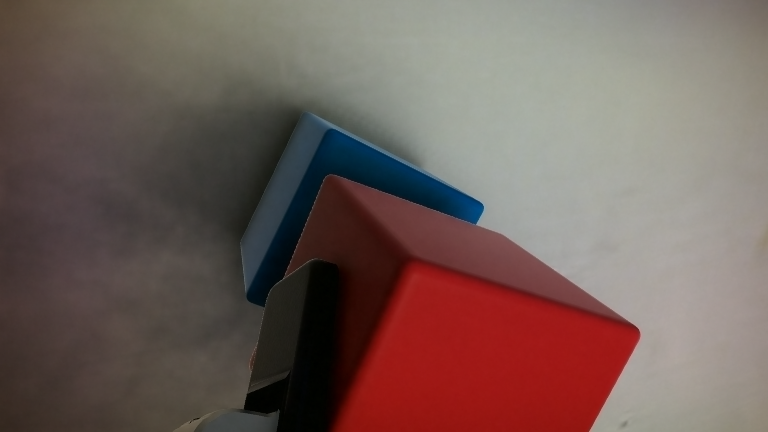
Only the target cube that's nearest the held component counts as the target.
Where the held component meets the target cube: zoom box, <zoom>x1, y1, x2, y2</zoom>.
<zoom>120, 0, 550, 430</zoom>
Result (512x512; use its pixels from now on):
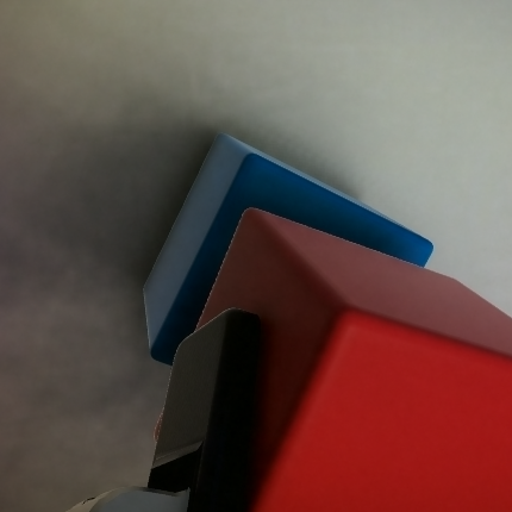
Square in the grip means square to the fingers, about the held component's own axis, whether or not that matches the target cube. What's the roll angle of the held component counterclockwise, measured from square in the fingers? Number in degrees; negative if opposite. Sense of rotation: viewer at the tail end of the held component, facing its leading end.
+5
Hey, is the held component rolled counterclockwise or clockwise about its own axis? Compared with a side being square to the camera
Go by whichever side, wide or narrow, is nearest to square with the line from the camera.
Counterclockwise
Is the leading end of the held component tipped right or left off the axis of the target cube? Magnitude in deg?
Left, 4°
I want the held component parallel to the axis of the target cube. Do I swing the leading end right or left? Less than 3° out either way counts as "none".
Right
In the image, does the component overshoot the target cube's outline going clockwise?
No.
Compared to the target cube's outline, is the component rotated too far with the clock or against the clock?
against
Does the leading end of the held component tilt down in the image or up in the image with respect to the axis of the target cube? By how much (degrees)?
Up, 4°
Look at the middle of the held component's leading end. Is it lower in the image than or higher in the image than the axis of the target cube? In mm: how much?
Lower, 5 mm
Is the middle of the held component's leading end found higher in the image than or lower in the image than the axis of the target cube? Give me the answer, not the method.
Lower
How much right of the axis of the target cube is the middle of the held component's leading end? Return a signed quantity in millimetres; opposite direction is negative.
-2
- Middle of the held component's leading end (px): (310, 353)
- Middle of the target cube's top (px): (298, 301)
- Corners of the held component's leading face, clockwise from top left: (244, 202), (457, 278), (363, 474), (150, 434)
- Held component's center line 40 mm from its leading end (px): (395, 471)
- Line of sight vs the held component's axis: 33°
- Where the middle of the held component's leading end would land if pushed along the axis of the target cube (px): (290, 323)
